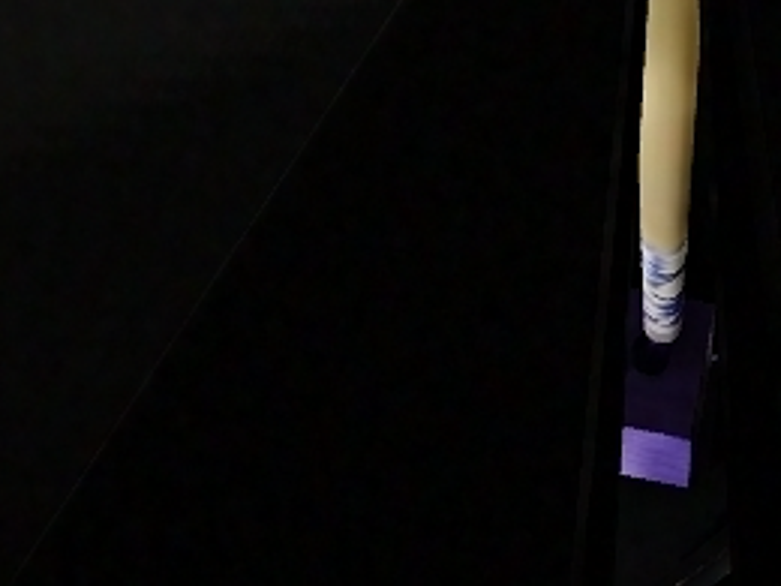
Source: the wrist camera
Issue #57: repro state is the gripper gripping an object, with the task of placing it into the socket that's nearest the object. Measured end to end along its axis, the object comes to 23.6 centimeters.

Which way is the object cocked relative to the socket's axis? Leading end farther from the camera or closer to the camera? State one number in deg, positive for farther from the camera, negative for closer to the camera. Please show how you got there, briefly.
Leading end at (663, 323)
50 mm back along its center line: (664, 264)
If it were straight, that would be at (662, 238)
The difference has a component of 25.6 px closer to the camera
At about 5.94 px/mm, that's 25.6 / 5.94 = 4.3 mm
Its back end leans asin(4.3 / 50) = 5° that way, so its leading end points farther from the camera
Answer: 5

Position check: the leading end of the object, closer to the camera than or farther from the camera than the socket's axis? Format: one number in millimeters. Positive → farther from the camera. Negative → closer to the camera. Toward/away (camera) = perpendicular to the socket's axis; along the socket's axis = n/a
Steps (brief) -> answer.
Leading end at (663, 323), socket at (650, 353)
Gap along the axis ≈ 2.5 mm
Pushed straight in, it lands at (663, 327)
Its miss has a component of 25.6 px farther from the camera
Scale that way ≈ 5.31 px/mm
Offset = 25.6 / 5.31 = 4.8 mm
Answer: 4.8

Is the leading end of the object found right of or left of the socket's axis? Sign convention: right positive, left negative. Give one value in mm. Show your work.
Leading end at (663, 323), socket at (650, 353)
Gap along the axis ≈ 2.5 mm
Pushed straight in, it lands at (663, 327)
Its miss has a component of 13.1 px right
Scale that way ≈ 5.13 px/mm
Offset = 13.1 / 5.13 = 2.6 mm
Answer: 2.6

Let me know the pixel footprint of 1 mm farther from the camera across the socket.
5.4

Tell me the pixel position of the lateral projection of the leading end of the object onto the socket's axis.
(650, 350)
